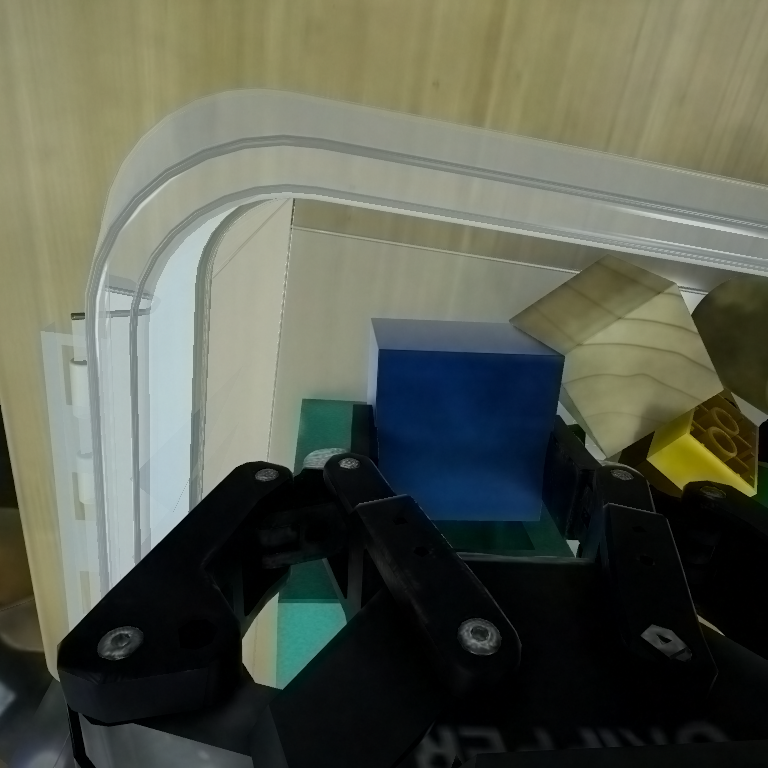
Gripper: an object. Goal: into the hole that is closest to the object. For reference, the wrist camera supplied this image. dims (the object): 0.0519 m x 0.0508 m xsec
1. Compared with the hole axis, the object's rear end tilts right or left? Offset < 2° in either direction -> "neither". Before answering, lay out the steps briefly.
Leading end at (441, 481)
50 mm back along its center line: (454, 340)
If it were straight, that would be at (465, 347)
The difference has a component of 12.1 px left
At about 3.22 px/mm, that's 12.1 / 3.22 = 3.8 mm
Its rear end leans asin(3.8 / 50) = 4° that way, so its leading end points right
=> Left
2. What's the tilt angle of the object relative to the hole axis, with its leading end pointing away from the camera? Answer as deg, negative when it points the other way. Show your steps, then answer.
If it were straight, the object would be seen about 56° from end-on
It's seen about 63° from end-on
Its rear end leans 63 - 56 = 7° farther from the camera, so its leading end points closer to the camera
=> -7
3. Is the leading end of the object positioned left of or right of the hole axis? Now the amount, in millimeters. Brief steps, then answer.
Leading end at (441, 481), hole at (437, 496)
Gap along the axis ≈ 6.6 mm
Pushed straight in, it lands at (439, 496)
Its miss has a component of 1.4 px right
Scale that way ≈ 2.87 px/mm
Offset = 1.4 / 2.87 = 0.5 mm
=> Right, 0.5 mm
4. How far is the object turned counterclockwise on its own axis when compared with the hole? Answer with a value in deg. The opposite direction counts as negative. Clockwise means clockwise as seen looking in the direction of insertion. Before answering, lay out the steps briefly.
Across its leading end, its midline runs from (367, 480) to (514, 482)
Matched to the hole, that would run from (367, 481) to (514, 481)
So it's rolled about 2° clockwise
=> -2
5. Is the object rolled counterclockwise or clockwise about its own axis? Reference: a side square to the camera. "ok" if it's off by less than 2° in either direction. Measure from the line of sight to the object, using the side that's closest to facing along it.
Counterclockwise
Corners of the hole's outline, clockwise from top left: (359, 453), (490, 458), (535, 550), (366, 547)
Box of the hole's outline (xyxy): [359, 453, 535, 550]
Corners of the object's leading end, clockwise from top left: (364, 450), (495, 452), (540, 521), (369, 520)
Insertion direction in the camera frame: [-0.10, 0.90, 0.42]
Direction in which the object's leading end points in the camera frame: [-0.05, 0.96, 0.29]
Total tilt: 9°
